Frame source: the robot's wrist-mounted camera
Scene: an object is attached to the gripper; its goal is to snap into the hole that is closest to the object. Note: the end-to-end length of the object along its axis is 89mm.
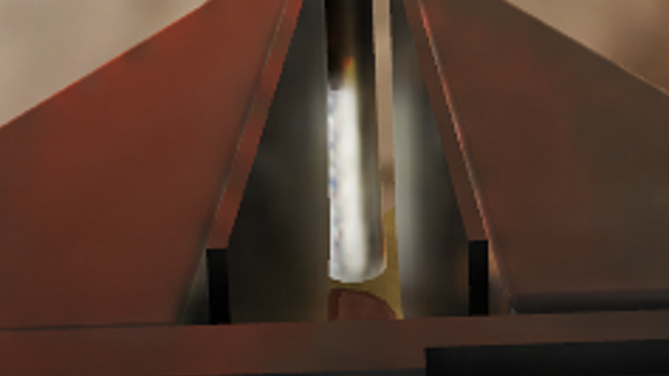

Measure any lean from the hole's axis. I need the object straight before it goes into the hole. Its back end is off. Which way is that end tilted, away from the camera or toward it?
Away from the camera.
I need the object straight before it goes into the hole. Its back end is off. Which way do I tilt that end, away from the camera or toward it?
Toward the camera.
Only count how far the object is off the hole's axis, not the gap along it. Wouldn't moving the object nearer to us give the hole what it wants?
Yes
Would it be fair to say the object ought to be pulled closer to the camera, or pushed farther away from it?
pulled
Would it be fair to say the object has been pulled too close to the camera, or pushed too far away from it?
pushed
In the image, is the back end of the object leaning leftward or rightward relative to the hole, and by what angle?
Leftward, 8°
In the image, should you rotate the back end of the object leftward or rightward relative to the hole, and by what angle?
Rightward, 8°
